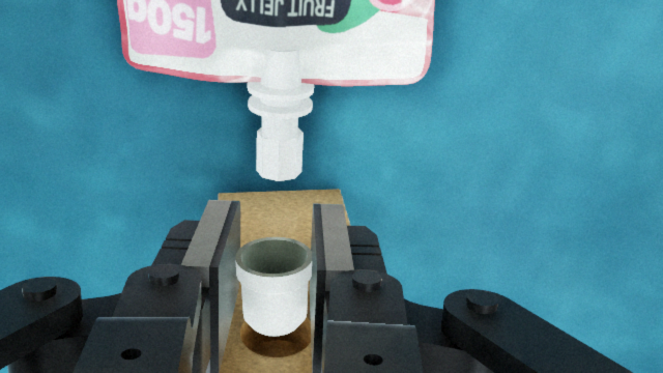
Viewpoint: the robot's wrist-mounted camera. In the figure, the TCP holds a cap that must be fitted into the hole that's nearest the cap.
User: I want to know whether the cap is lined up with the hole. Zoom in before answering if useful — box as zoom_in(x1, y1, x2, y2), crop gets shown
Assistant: zoom_in(190, 223, 340, 373)
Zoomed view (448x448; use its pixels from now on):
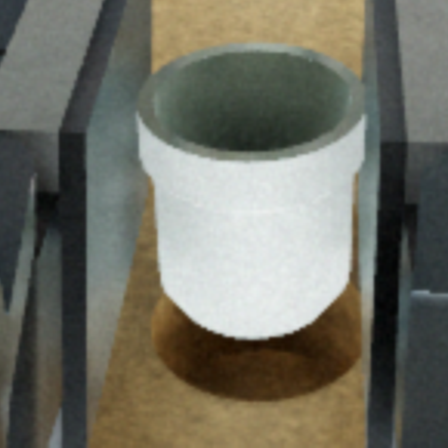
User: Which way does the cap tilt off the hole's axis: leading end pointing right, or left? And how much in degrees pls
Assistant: 0°
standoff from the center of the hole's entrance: 1.4 mm
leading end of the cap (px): (255, 289)
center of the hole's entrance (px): (261, 323)
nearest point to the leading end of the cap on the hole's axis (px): (261, 309)
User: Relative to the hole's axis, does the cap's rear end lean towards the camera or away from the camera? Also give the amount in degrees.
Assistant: away, 4°
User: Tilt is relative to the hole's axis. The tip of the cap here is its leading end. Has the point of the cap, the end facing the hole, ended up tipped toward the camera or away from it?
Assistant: Toward the camera
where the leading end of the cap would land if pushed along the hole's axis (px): (255, 303)
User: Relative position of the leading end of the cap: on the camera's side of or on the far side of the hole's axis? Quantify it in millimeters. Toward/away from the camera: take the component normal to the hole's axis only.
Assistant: far side, 2.3 mm
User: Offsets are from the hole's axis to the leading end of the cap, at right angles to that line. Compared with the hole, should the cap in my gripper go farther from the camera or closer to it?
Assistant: It should go closer to the camera.
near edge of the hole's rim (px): (261, 402)
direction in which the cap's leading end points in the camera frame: [-0.03, 0.90, 0.42]
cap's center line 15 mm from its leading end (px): (254, 120)
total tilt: 4°
